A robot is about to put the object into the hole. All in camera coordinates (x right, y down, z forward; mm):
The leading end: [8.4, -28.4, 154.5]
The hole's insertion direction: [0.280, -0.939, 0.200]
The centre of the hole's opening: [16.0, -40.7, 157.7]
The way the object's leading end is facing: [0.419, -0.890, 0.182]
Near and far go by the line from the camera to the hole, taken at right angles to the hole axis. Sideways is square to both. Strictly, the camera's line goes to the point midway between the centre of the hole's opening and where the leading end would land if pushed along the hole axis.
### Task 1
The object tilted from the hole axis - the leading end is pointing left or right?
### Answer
Right
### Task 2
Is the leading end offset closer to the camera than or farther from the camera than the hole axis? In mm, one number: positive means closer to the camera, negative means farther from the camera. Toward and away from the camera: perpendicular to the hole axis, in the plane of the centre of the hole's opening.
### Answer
+0.4
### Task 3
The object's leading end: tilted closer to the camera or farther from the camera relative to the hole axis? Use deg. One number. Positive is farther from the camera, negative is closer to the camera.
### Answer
-1
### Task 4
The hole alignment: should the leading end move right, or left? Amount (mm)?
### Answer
3.8 mm right
